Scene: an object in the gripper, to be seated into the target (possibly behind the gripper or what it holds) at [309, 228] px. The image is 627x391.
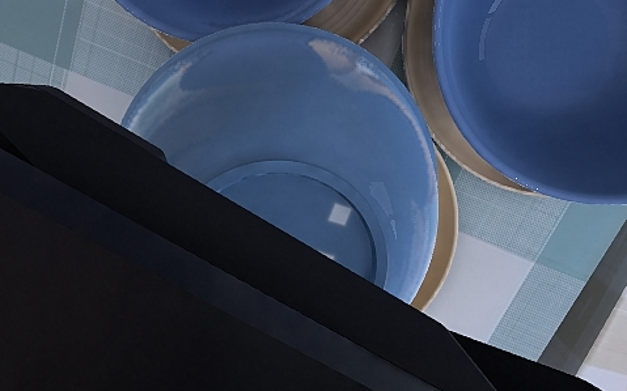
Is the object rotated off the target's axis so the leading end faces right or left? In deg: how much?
Left, 11°
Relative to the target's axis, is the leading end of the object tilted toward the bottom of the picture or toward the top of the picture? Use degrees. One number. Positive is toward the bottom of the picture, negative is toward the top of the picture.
-3
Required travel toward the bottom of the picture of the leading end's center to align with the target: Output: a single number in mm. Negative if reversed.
34.7
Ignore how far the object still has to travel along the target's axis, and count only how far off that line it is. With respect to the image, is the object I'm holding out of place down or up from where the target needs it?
up
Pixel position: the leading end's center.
x=276, y=199
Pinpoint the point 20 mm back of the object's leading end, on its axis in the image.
x=276, y=210
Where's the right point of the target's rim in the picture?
x=454, y=234
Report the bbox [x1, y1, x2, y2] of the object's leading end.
[111, 23, 436, 339]
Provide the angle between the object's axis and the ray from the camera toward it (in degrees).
15°
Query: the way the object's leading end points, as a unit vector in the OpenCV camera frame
[-0.04, -0.28, 0.96]
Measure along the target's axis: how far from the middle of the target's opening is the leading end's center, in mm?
Unclear from this far: probably 57 to 87 mm. A closer look would help.
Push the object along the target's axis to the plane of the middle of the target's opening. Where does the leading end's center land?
x=294, y=179
